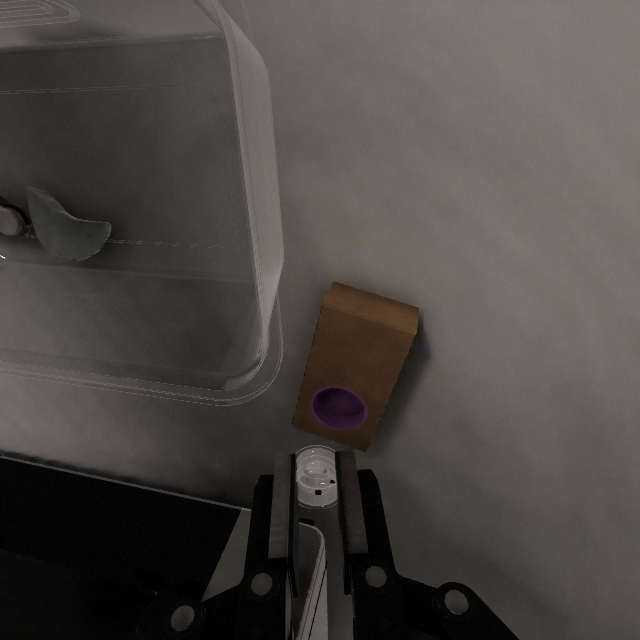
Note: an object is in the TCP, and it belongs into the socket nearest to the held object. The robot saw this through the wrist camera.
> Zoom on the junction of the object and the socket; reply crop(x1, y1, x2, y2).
crop(220, 380, 380, 540)
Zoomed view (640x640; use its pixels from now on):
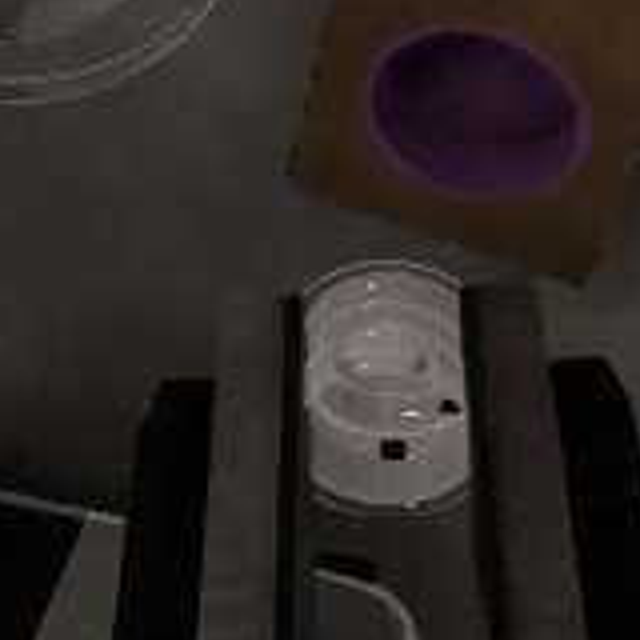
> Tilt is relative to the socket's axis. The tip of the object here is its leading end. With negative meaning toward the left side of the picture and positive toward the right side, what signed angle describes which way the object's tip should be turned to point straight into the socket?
+10°
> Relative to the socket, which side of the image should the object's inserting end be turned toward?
Right
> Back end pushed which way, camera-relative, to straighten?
Away from the camera.
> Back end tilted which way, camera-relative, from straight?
Toward the camera.
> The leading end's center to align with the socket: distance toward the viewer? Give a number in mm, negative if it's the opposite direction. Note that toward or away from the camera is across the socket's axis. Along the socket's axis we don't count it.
3.5
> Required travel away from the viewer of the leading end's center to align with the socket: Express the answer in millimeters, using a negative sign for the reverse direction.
-3.5
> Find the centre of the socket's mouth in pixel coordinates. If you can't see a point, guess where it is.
(473, 116)
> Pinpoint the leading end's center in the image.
(392, 335)
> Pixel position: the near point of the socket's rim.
(497, 39)
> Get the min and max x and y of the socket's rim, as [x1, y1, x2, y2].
[372, 33, 578, 194]
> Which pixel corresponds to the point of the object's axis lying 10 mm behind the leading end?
(385, 425)
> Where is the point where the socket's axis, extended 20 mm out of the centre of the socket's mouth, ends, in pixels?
(429, 264)
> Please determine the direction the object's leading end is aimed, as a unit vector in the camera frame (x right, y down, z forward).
[0.05, -0.46, 0.89]
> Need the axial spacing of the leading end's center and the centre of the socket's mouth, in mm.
25.9 mm
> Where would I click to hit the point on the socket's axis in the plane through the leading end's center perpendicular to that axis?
(413, 314)
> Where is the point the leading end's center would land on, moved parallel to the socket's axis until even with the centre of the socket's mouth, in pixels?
(454, 136)
